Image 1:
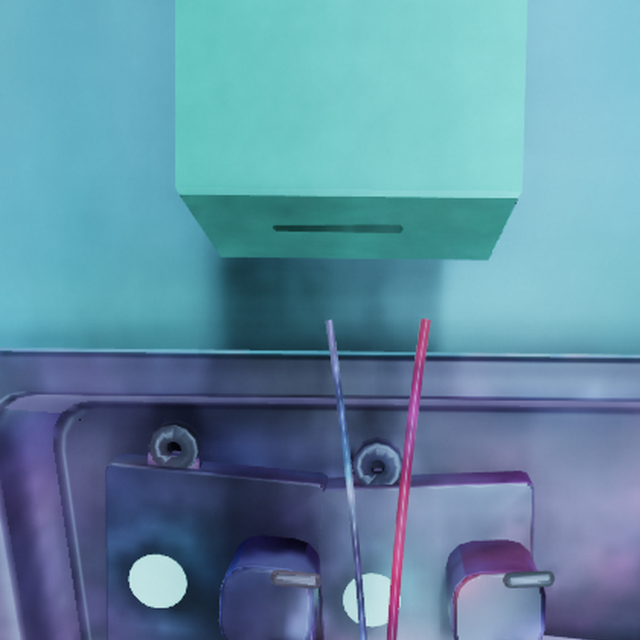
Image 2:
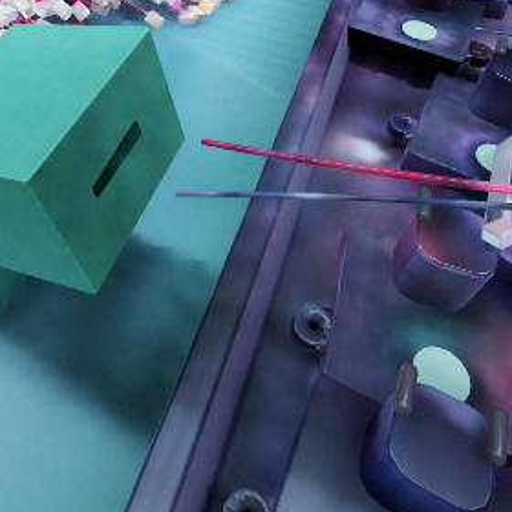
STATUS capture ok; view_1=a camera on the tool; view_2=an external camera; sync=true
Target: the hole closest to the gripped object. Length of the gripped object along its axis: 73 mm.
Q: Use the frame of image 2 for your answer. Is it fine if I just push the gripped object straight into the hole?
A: Not yet. Swing the gripped object's tail end 2° toward the bottom of the picture and 2° away from the viewer, pivoting on its leading end. Shift the gripped object 6.9 mm toward the viewer. Then push it straight in.
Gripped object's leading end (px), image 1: (378, 319)
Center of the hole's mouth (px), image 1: (337, 228)
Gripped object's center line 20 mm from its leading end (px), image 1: (376, 486)
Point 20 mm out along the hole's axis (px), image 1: (335, 406)
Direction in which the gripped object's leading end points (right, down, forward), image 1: [0.01, -1.00, -0.03]
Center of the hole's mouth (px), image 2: (118, 157)
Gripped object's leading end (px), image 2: (189, 166)
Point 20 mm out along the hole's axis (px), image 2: (237, 175)
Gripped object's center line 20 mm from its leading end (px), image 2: (313, 179)
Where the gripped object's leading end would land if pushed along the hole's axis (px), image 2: (140, 158)
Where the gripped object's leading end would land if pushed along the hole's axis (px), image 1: (379, 240)
